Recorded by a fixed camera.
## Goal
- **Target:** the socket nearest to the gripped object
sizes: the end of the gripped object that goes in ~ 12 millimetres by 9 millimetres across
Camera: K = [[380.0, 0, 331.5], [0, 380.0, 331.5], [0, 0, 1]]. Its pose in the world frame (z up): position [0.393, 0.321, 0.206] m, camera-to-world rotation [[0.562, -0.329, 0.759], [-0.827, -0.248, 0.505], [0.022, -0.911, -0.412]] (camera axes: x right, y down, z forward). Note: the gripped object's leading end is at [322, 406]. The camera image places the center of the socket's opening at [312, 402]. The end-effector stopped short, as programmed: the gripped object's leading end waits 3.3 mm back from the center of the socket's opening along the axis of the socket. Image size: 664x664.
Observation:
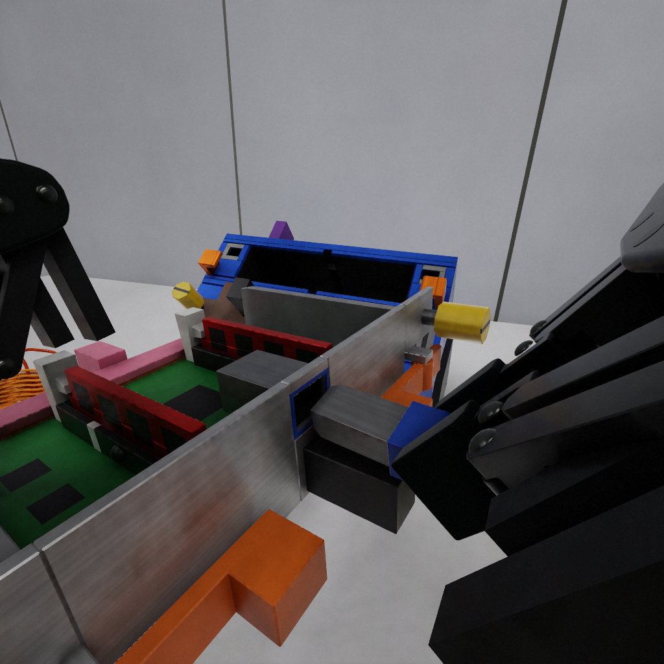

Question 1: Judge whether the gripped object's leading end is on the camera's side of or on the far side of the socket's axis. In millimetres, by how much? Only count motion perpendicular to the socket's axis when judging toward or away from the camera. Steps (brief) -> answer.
Leading end at [322, 406], socket at [312, 402]
Gap along the axis ≈ 3.3 mm
Pushed straight in, it lands at [312, 403]
Its miss has a component of 0.7 px away from the camera
Scale that way ≈ 1.98 px/mm
Offset = 0.7 / 1.98 = 0.4 mm
=> 0.4 mm to the far side
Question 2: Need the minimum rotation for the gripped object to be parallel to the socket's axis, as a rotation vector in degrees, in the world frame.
[-2, 0, 0]
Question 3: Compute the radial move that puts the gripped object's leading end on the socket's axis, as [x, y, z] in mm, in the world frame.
[-0.1, 0.0, 0.4]
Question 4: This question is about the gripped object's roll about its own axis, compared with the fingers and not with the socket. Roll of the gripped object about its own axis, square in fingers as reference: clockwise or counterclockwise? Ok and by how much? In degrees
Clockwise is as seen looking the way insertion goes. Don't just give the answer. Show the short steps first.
Across its leading end, its midline runs from [310, 420] to [333, 393]
Square in the fingers, that would run from [310, 417] to [334, 397]
So it's rolled about 14° counterclockwise
=> 14° counterclockwise
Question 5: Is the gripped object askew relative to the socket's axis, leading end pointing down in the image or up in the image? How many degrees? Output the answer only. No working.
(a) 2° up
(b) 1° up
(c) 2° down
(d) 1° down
a
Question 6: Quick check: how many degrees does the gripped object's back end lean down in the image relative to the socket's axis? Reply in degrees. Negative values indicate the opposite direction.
+2
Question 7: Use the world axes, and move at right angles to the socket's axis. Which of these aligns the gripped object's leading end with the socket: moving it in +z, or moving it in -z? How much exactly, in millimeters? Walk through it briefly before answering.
Move down in the image ≈ -0.2 mm, along [-0.63, -0.07, -0.78]
Move away from the camera ≈ -0.4 mm, along [0.78, -0.06, -0.62]
z: -0.2 × -0.78 + -0.4 × -0.62 = 0.4 mm
=> 0.4 mm +z
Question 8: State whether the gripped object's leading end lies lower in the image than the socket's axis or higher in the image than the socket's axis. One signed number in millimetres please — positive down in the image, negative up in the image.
+0.2
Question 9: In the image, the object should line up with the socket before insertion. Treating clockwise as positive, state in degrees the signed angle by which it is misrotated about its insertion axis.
-13°
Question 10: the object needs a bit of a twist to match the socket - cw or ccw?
cw
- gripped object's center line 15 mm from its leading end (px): [371, 425]
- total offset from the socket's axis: 0.4 mm
